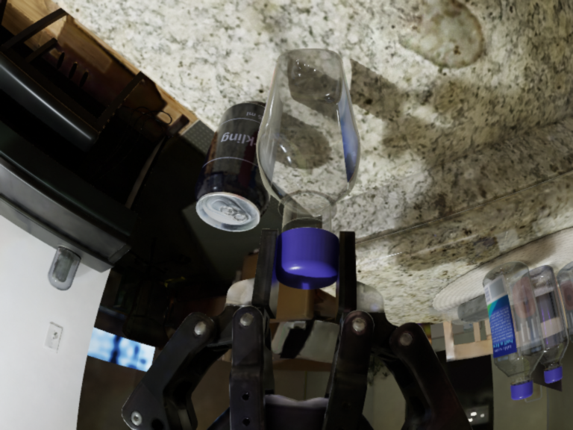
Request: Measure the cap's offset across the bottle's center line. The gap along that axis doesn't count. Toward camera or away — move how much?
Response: 2 mm away from the camera.

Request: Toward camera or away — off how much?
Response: 2 mm toward the camera.

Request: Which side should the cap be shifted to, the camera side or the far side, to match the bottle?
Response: The far side, 2 mm.
